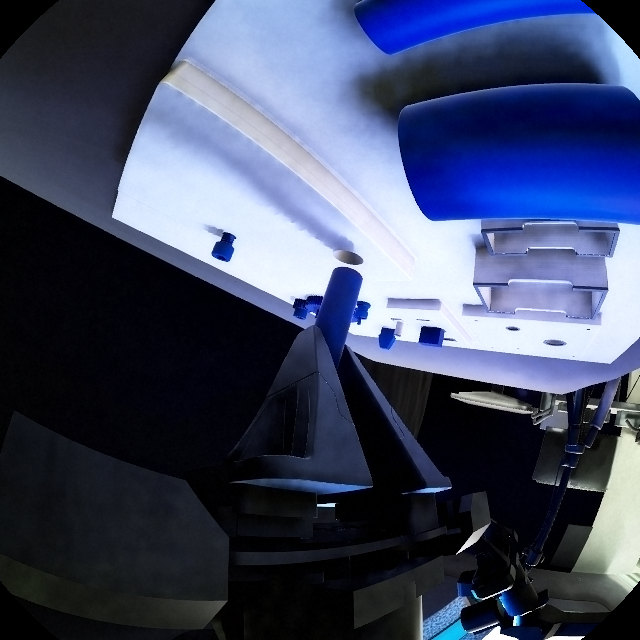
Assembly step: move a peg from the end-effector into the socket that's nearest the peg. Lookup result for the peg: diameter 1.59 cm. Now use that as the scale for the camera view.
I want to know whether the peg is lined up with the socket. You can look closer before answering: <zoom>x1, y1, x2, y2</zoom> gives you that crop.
<zoom>250, 180, 450, 380</zoom>
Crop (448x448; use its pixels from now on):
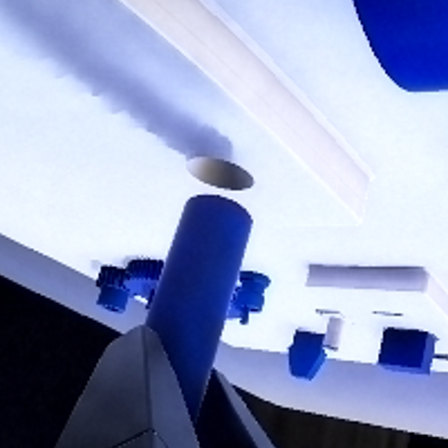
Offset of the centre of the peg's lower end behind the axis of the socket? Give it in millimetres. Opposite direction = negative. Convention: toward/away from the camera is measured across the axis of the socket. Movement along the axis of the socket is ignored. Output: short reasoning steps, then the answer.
Leading end at (218, 213), socket at (219, 174)
Gap along the axis ≈ 12.6 mm
Pushed straight in, it lands at (232, 164)
Its miss has a component of 13.4 px toward the viewer
Scale that way ≈ 1.75 px/mm
Offset = 13.4 / 1.75 = 7.7 mm
So: -7.7
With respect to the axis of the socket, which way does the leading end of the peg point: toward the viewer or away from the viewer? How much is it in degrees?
11° away
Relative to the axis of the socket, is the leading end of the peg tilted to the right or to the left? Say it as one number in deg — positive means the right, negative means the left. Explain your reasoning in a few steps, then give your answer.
Leading end at (218, 213)
30 mm back along its center line: (181, 335)
If it were straight, that would be at (184, 342)
The difference has a component of 4.8 px to the left
At about 4.82 px/mm, that's 4.8 / 4.82 = 1.0 mm
Its rear end leans asin(1.0 / 30) = 2° that way, so its leading end points to the right
So: 2
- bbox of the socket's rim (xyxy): [186, 158, 254, 190]
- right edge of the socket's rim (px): (253, 184)
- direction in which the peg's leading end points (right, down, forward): [0.29, -0.89, 0.36]
